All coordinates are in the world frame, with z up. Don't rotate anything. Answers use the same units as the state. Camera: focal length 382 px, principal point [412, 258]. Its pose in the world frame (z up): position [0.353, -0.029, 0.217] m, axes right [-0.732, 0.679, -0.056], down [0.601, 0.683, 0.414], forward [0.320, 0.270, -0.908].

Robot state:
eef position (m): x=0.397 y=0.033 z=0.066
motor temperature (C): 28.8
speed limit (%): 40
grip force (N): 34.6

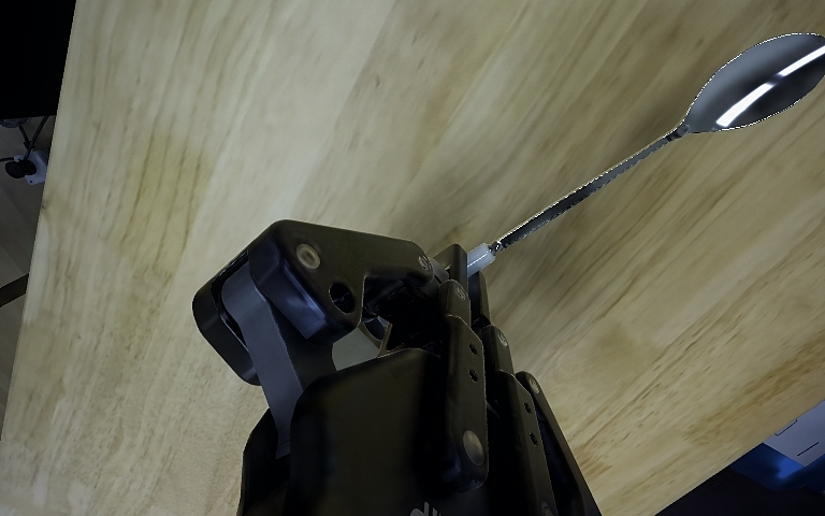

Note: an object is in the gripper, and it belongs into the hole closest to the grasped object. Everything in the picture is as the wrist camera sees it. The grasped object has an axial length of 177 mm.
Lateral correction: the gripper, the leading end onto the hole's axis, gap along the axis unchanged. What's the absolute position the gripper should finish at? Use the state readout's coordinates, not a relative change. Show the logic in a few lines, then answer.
Now at x=0.397 y=0.033 z=0.066
Move by x=0.000 y=-0.002 z=0.005
x: 0.397 + 0.000 = 0.397
y: 0.033 - 0.002 = 0.031
z: 0.066 + 0.005 = 0.071
Answer: x=0.397 y=0.031 z=0.071
